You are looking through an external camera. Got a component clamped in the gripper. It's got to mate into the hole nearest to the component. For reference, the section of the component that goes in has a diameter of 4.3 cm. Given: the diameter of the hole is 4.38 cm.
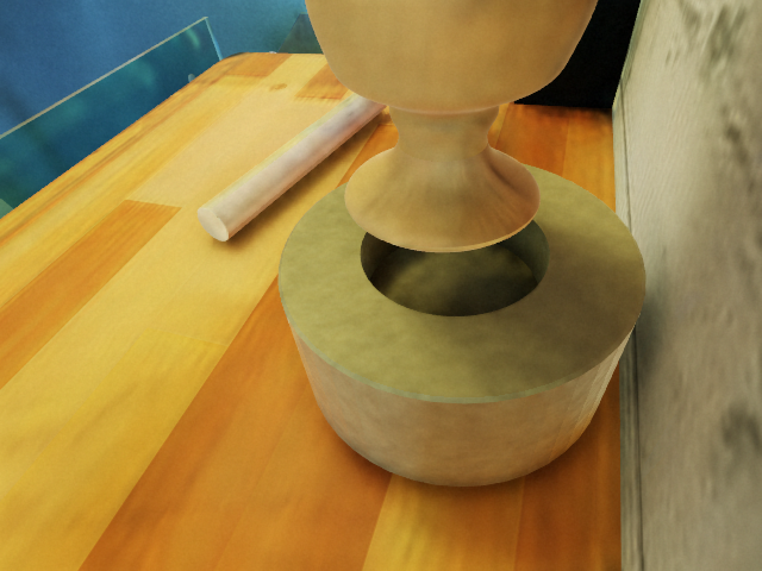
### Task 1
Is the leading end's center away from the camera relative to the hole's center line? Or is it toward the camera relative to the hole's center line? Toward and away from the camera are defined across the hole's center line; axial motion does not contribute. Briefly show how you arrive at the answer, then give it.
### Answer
Leading end at [440, 198], hole at [452, 246]
Gap along the axis ≈ 10.7 mm
Pushed straight in, it lands at [440, 235]
Its miss has a component of 11.1 px away from the camera
Scale that way ≈ 2.7 px/mm
Offset = 11.1 / 2.7 = 4.1 mm
Answer: away
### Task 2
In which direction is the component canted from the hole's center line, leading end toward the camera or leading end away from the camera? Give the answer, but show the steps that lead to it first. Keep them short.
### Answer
If it were straight, the component would be seen about 55° from end-on
It's seen about 58° from end-on
Its tail end leans 58 - 55 = 3° away from the camera, so its leading end points toward the camera
Answer: toward
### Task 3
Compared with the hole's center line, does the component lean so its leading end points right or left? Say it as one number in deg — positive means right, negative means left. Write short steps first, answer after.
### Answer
Leading end at [440, 198]
30 mm back along its center line: [445, 57]
If it were straight, that would be at [440, 61]
The difference has a component of 5.1 px right
At about 5.51 px/mm, that's 5.1 / 5.51 = 0.9 mm
Its tail end leans asin(0.9 / 30) = 2° that way, so its leading end points left
Answer: -2
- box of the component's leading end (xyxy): [346, 154, 537, 256]
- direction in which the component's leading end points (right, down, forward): [0.05, 0.74, 0.67]
